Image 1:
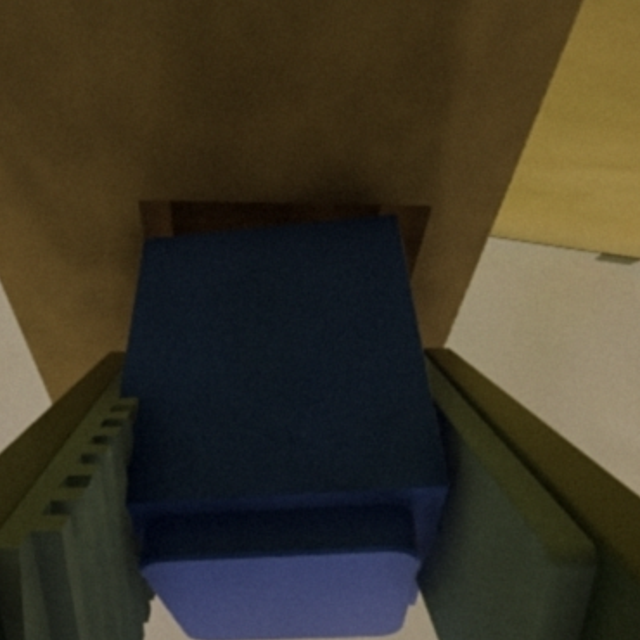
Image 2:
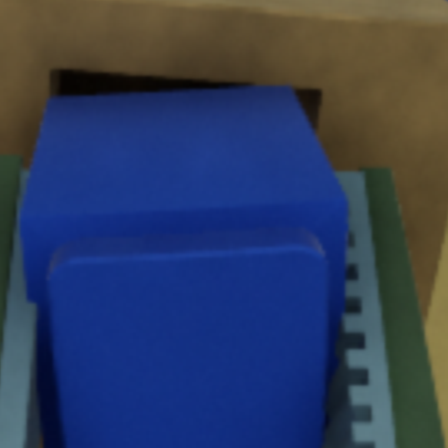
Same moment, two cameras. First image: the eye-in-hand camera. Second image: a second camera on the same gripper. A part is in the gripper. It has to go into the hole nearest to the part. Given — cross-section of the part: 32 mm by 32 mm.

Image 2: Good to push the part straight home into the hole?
Not yet. Twist the part 8 deg clockwise, as seen from its rear end. Then slide it straight in.
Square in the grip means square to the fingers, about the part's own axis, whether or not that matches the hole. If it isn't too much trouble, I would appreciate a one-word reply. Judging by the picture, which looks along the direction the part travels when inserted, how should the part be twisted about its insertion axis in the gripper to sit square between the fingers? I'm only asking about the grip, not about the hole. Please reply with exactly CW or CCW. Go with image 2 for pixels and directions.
CW
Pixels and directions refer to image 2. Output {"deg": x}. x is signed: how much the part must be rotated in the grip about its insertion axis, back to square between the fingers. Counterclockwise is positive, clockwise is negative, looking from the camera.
{"deg": -6}
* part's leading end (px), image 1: [279, 317]
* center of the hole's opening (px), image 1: [278, 311]
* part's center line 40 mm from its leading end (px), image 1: [284, 576]
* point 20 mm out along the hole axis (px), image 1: [281, 422]
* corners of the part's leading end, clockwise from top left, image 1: [143, 237], [397, 212], [383, 379], [194, 393]
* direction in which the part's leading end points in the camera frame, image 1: [0.00, -0.84, 0.55]
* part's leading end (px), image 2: [174, 202]
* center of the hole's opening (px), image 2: [174, 204]
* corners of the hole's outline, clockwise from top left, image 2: [50, 67], [322, 89], [285, 324], [34, 307]
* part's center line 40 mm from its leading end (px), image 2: [190, 356]
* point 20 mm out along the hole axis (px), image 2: [180, 270]
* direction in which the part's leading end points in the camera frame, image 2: [0.01, -0.20, 0.98]
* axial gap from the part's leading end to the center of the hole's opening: 0.7 mm
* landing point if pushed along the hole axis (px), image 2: [174, 200]
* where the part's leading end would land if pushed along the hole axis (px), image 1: [279, 314]
